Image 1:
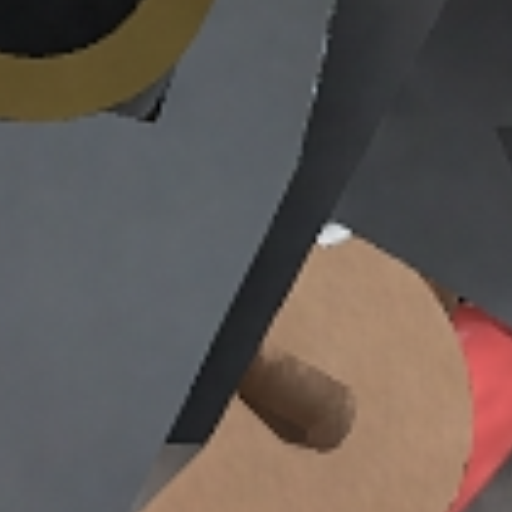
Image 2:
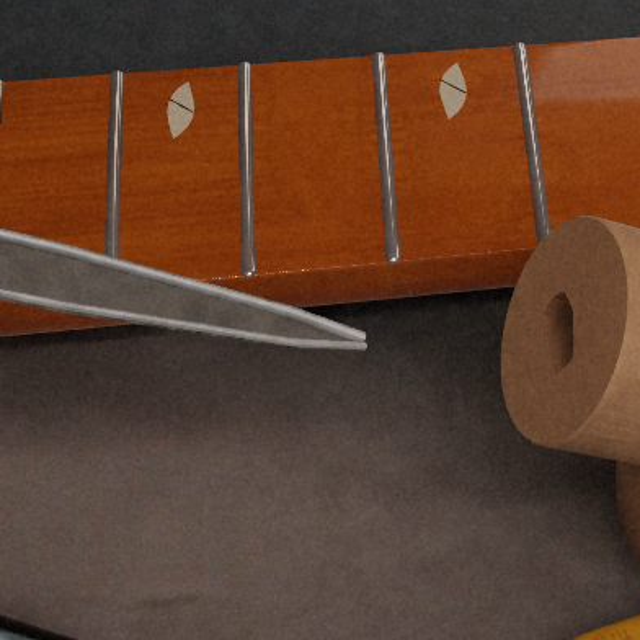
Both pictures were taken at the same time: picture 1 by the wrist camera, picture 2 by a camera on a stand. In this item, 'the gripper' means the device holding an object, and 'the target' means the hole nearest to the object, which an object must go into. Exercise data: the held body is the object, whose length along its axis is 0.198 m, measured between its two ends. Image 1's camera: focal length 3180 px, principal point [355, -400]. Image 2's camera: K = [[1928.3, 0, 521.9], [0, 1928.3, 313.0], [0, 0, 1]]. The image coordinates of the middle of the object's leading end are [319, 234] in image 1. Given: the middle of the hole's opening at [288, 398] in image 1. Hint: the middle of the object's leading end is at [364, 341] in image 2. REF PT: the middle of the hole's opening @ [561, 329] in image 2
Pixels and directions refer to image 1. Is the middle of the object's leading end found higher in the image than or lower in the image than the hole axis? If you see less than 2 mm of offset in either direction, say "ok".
Higher
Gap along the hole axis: 32.1 mm
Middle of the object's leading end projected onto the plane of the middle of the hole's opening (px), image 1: [214, 331]
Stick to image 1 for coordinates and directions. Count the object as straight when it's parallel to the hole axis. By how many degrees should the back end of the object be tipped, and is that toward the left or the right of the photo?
4°, toward the right.
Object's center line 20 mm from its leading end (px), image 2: [232, 312]
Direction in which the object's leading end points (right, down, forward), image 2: [0.81, 0.20, 0.56]
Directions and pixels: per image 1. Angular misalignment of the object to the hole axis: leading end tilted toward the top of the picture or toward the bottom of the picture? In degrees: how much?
2 degrees up
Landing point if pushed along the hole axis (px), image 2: [563, 384]
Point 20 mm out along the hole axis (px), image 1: [356, 344]
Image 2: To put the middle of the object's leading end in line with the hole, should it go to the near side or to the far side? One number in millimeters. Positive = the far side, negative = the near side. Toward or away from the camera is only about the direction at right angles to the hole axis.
4.0
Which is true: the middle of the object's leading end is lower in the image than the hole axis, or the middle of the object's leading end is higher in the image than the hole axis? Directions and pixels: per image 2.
Lower
